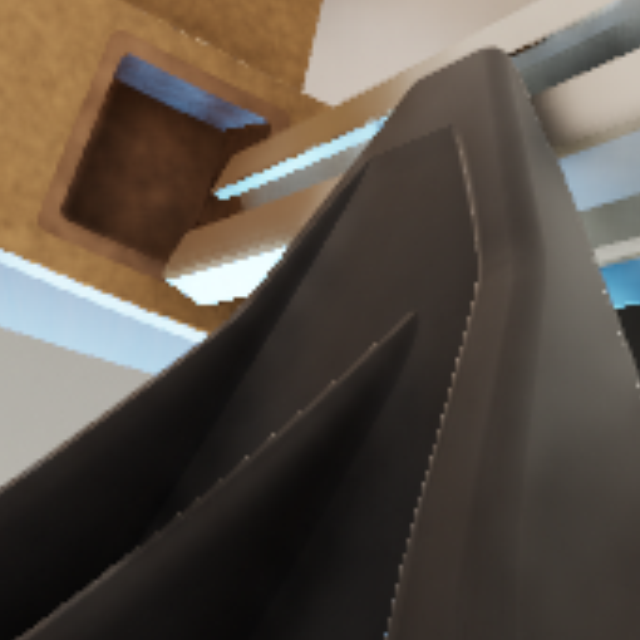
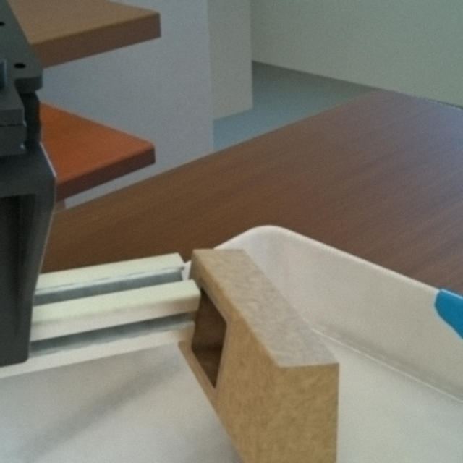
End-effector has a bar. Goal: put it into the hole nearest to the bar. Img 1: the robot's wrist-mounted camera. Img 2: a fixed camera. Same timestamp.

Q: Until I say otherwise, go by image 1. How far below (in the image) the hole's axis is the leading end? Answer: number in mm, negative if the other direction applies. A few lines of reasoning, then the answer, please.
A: Leading end at (260, 255), hole at (170, 169)
Gap along the axis ≈ 3.7 mm
Pushed straight in, it lands at (247, 255)
Its miss has a component of 91.0 px down in the image
Scale that way ≈ 7.61 px/mm
Offset = 91.0 / 7.61 = 12.0 mm
Final answer: 12.0
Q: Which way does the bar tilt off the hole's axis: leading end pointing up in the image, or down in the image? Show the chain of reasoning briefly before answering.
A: Leading end at (260, 255)
50 mm back along its center line: (496, 182)
If it were straight, that would be at (512, 249)
The difference has a component of 69.1 px up in the image
At about 10.73 px/mm, that's 69.1 / 10.73 = 6.4 mm
Its tail end leans asin(6.4 / 50) = 7° that way, so its leading end points down in the image
Final answer: Down
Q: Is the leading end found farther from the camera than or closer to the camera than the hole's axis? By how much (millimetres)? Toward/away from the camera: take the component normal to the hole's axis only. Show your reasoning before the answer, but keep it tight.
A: Image 1: leading end at (260, 255), hole at (170, 169)
Image 2: leading end at (184, 295), hole at (208, 336)
Let g be the gap along the axis, d the offset away from image 1's camera, and s the offset downward in image 1
s ≈ 12.0 mm
In image 1 it looks 9.5 mm out along the axis: 0.39 g + 0.91 d - 0.09 s = 9.5
In image 2 it looks 6.5 mm out along the axis: 0.93 g + 0.36 d - 0.05 s = 6.5
Solving: g = 3.8 mm, d = 10.0 mm
Final answer: 10.0 mm farther
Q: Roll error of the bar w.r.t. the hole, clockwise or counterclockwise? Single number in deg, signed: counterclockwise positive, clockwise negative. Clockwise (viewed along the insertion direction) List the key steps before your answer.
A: Across its leading end, its midline runs from (198, 211) to (319, 296)
Matched to the hole, that would run from (191, 227) to (326, 281)
So it's rolled about 13° clockwise
Final answer: -13
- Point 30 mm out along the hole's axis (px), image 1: (281, 151)
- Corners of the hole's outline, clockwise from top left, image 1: (123, 50), (273, 123), (217, 285), (57, 216)
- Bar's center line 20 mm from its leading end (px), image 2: (124, 306)
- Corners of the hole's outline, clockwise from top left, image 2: (201, 284), (227, 323), (215, 390), (190, 348)
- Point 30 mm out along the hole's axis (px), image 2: (111, 342)
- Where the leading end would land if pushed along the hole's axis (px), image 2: (195, 295)
